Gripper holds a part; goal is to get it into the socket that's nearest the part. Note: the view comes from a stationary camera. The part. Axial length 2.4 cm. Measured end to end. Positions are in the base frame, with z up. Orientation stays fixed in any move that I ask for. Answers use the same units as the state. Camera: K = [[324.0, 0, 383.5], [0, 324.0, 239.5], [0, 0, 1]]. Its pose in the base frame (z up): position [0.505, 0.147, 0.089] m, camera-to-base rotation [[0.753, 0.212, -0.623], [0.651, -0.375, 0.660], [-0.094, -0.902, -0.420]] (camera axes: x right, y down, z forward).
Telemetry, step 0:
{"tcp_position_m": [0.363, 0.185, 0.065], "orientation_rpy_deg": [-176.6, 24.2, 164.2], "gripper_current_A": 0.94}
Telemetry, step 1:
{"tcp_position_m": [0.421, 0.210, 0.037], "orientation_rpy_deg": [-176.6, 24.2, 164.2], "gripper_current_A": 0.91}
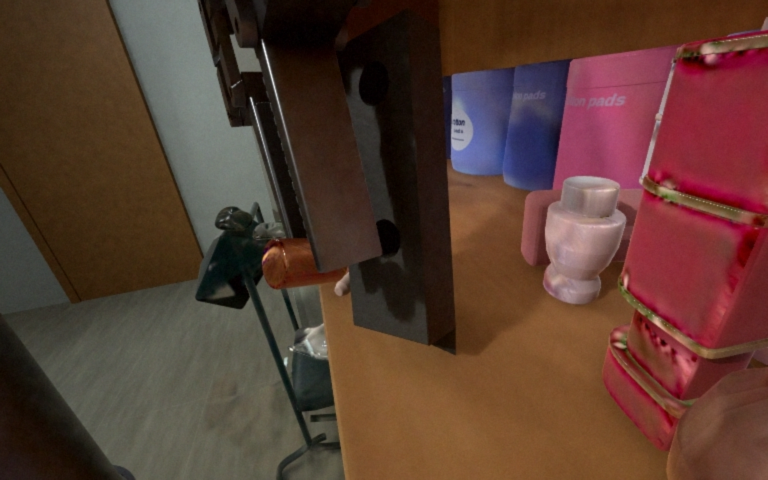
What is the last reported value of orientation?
[-176.6, 24.2, 164.2]

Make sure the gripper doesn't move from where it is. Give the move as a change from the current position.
[0.000, 0.000, 0.000]

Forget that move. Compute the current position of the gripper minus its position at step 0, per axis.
[0.058, 0.025, -0.028]

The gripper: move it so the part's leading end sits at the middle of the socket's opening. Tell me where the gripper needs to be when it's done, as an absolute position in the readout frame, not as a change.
[0.422, 0.236, 0.035]
